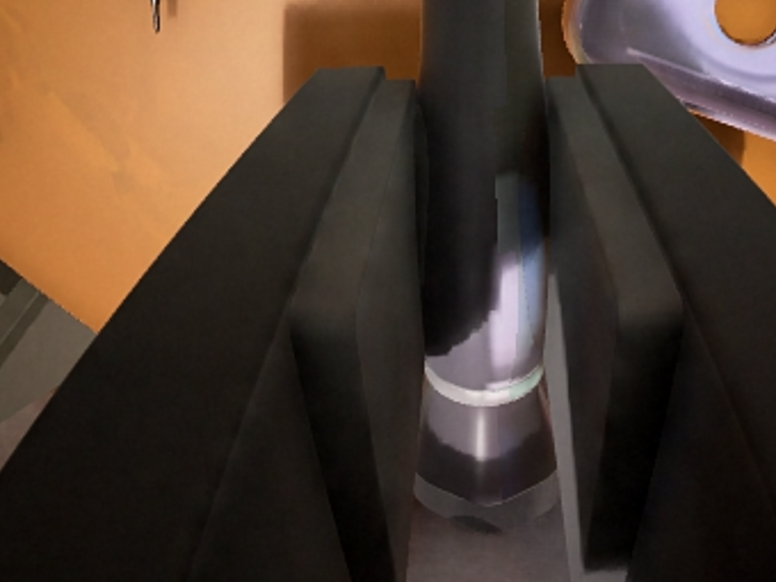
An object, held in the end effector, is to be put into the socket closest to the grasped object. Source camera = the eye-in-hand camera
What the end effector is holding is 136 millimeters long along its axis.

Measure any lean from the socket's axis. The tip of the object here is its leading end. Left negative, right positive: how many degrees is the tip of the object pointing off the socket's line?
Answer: 8°
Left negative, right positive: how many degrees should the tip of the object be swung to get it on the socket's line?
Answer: -8°
